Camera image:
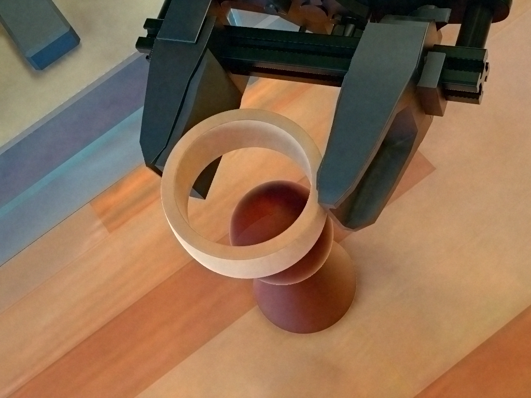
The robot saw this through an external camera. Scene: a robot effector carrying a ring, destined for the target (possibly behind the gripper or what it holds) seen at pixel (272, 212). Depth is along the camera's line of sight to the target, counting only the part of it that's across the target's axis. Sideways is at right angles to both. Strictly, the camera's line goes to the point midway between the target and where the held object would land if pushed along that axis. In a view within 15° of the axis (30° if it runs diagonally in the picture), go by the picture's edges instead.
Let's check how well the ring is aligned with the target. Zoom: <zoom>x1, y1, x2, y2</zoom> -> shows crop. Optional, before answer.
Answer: <zoom>120, 120, 380, 380</zoom>
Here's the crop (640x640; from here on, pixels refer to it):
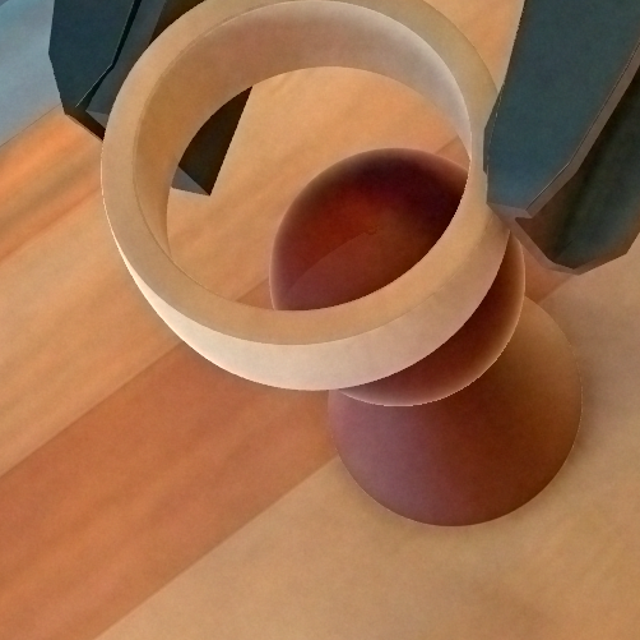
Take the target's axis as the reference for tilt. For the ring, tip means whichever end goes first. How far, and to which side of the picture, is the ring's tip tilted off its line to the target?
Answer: 4° to the left
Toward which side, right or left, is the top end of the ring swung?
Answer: right
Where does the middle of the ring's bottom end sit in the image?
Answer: (321, 207)
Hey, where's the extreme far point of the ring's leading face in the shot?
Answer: (247, 56)
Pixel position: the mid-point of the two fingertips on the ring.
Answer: (315, 204)
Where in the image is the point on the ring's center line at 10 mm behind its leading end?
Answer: (308, 170)
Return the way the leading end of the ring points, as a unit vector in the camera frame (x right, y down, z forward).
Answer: [0.11, 0.39, 0.92]
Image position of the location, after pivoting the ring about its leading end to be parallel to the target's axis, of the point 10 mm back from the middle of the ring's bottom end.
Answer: (302, 171)
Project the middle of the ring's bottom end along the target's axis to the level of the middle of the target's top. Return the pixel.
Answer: (338, 241)
